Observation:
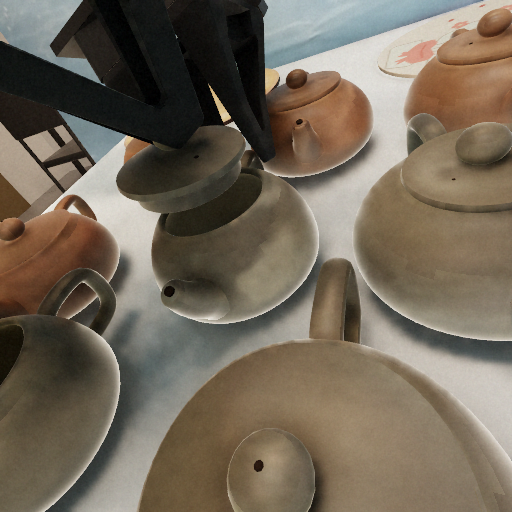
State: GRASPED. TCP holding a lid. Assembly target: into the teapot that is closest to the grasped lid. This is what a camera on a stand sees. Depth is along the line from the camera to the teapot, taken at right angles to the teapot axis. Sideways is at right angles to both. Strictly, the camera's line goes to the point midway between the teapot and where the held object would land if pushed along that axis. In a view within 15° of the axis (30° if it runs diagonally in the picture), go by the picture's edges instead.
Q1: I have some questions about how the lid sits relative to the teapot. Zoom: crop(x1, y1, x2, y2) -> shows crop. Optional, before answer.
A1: crop(70, 90, 290, 310)
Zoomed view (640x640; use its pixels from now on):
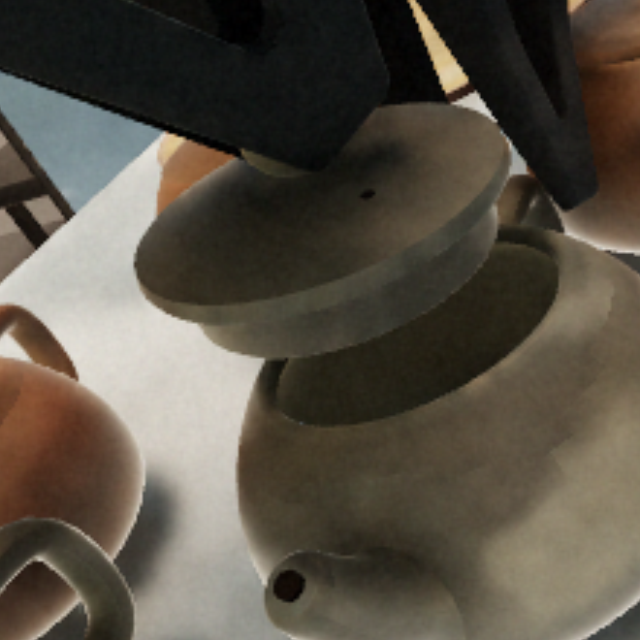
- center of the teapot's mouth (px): (412, 319)
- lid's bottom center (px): (348, 263)
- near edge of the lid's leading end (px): (384, 336)
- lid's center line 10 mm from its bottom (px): (320, 198)
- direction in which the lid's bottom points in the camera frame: [0.24, 0.71, 0.66]
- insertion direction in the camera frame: [0.34, 0.71, 0.62]
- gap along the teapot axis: 11 mm
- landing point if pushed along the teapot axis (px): (385, 330)
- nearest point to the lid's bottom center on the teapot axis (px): (376, 252)
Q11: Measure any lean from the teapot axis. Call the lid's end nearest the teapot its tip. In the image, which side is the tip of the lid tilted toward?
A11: Left
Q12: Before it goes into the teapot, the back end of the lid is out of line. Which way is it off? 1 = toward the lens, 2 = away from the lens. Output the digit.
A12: 1
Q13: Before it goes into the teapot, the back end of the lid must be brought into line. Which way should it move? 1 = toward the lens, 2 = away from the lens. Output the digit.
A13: 2
